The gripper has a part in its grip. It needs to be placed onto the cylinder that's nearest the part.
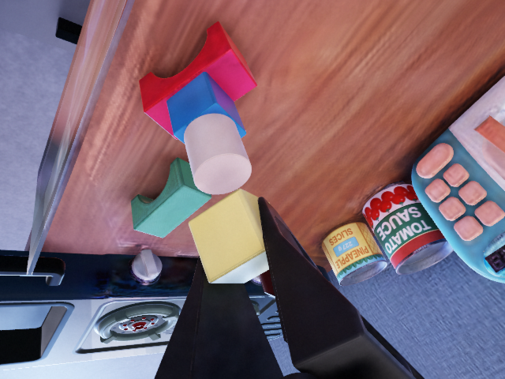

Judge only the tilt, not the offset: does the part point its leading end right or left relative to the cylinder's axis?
left
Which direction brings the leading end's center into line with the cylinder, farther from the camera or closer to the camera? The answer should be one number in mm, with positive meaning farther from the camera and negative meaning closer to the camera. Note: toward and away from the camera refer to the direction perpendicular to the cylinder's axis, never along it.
-1.9
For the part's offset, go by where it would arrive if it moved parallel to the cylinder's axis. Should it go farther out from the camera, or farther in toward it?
Farther in toward the camera, 1.9 mm.
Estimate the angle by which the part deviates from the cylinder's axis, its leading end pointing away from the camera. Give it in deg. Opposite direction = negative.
-11
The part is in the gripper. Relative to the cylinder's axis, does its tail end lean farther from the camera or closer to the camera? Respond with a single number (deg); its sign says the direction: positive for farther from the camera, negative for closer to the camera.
11
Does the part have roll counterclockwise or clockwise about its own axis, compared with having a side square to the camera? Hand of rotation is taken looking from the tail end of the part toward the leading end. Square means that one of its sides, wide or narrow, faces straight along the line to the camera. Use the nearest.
counterclockwise
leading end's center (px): (230, 211)
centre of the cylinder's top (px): (223, 175)
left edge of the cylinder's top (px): (194, 184)
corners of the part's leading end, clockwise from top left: (185, 221), (239, 186), (270, 201), (223, 231)
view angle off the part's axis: 67 degrees
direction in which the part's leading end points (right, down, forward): [-0.39, -0.82, 0.42]
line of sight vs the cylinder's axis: 50 degrees
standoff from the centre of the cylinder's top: 19.7 mm
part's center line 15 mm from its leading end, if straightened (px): (239, 238)
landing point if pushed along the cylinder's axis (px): (220, 179)
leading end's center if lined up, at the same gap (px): (233, 207)
